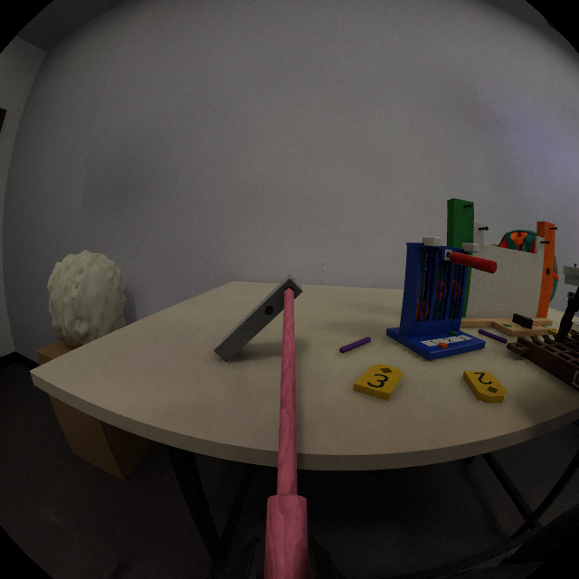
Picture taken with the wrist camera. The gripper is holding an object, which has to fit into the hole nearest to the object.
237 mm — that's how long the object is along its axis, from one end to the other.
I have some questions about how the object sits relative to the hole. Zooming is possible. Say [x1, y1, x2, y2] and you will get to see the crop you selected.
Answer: [230, 230, 330, 330]
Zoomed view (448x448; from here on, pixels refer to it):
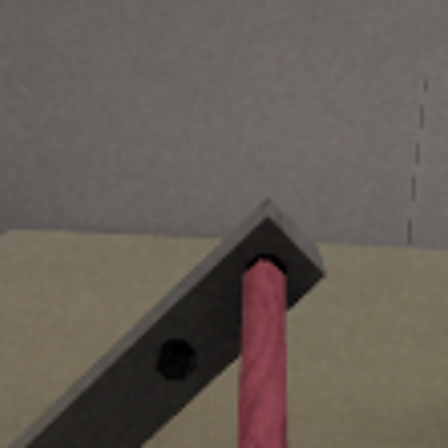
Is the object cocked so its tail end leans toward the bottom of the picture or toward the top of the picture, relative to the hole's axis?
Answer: Down
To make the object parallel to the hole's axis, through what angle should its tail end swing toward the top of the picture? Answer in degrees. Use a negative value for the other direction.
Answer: +20
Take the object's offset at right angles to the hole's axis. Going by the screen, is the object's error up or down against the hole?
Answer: The error is up on the screen.
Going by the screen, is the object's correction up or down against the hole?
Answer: The correction is down on the screen.
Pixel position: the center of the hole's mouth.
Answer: [266, 275]
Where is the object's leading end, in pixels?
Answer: [264, 266]
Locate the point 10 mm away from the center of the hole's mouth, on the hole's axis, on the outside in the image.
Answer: [265, 282]
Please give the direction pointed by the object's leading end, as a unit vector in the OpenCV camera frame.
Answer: [0.00, -0.48, 0.88]
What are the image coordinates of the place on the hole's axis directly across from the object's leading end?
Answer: [266, 276]
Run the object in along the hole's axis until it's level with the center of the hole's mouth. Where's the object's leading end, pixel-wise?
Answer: [264, 265]
